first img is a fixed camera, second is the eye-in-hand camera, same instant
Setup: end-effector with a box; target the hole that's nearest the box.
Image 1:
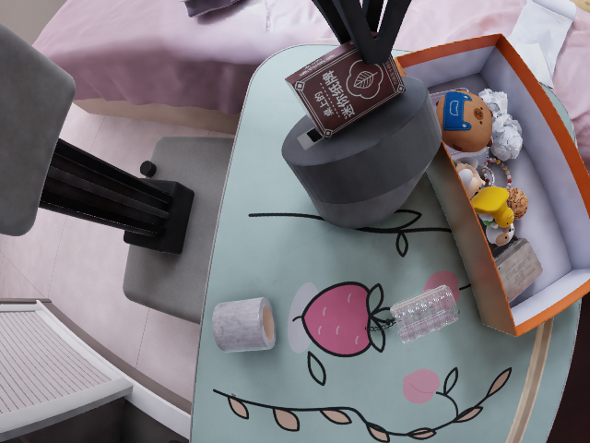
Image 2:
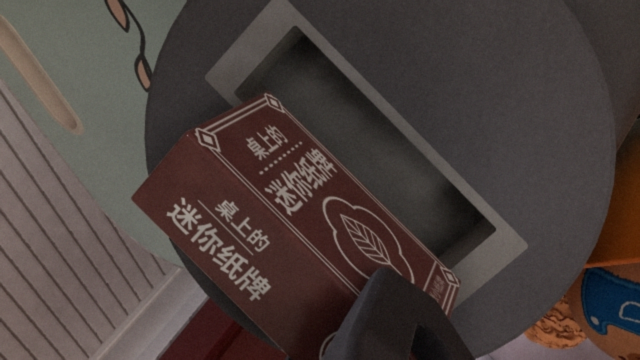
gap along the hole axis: 3 mm
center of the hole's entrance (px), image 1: [350, 113]
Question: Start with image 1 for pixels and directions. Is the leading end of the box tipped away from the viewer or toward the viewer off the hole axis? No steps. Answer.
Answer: away
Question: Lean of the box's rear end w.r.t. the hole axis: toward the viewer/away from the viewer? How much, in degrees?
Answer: toward, 4°
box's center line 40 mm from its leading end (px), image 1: [333, 55]
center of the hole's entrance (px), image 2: [362, 159]
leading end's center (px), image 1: [361, 110]
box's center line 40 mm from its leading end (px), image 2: [278, 282]
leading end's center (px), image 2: [338, 211]
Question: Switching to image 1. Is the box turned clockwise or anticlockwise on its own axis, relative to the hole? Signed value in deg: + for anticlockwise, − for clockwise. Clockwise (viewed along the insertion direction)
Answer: 1
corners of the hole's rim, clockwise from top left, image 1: [306, 133], [381, 88], [396, 93], [313, 142]
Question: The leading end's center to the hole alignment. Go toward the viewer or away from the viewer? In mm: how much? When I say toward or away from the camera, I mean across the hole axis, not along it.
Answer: away, 11 mm
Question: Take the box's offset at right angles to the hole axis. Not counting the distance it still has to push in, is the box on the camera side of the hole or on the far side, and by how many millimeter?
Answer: On the camera side, 11 mm.
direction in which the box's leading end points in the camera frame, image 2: [0.30, -0.29, 0.91]
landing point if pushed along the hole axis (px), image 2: [340, 208]
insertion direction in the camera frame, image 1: [0.51, 0.66, 0.55]
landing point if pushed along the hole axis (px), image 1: [362, 113]
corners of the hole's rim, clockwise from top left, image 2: [295, 24], [497, 229], [427, 289], [232, 92]
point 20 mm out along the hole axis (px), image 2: [344, 181]
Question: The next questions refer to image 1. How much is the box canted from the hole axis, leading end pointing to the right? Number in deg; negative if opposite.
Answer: -1
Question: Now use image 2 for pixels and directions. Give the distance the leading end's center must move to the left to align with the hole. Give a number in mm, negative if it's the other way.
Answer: -5
